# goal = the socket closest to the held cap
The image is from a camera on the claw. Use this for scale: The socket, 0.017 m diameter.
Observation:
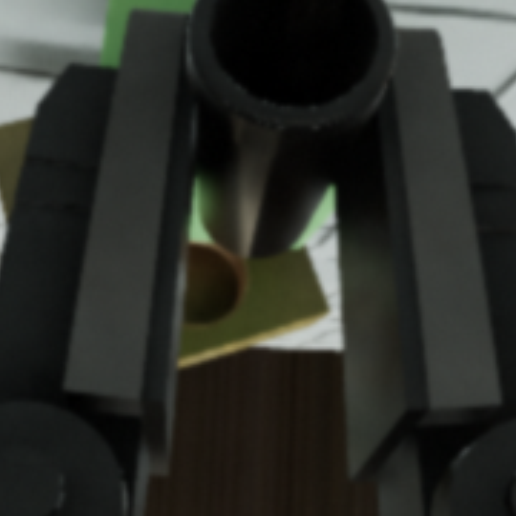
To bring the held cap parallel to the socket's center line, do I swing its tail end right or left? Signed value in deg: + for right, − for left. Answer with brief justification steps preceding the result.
Leading end at [254, 205]
30 mm back along its center line: [277, 103]
If it were straight, that would be at [299, 115]
The difference has a component of 21.9 px left
At about 11.11 px/mm, that's 21.9 / 11.11 = 2.0 mm
Its tail end leans asin(2.0 / 30) = 4° that way, so its leading end points right
So: +4
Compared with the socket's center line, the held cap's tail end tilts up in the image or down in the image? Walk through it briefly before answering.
Leading end at [254, 205]
30 mm back along its center line: [277, 103]
If it were straight, that would be at [299, 115]
The difference has a component of 11.5 px up in the image
At about 10.36 px/mm, that's 11.5 / 10.36 = 1.1 mm
Its tail end leans asin(1.1 / 30) = 2° that way, so its leading end points down in the image
So: up
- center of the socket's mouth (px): [196, 277]
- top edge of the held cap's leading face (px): [254, 153]
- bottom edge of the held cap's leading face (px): [254, 260]
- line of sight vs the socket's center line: 12°
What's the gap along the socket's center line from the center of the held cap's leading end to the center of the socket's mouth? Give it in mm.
Can't tell exactly from nearly end-on: roughly 36 to 52 mm. A look from the side would help.
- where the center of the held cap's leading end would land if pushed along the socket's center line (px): [215, 280]
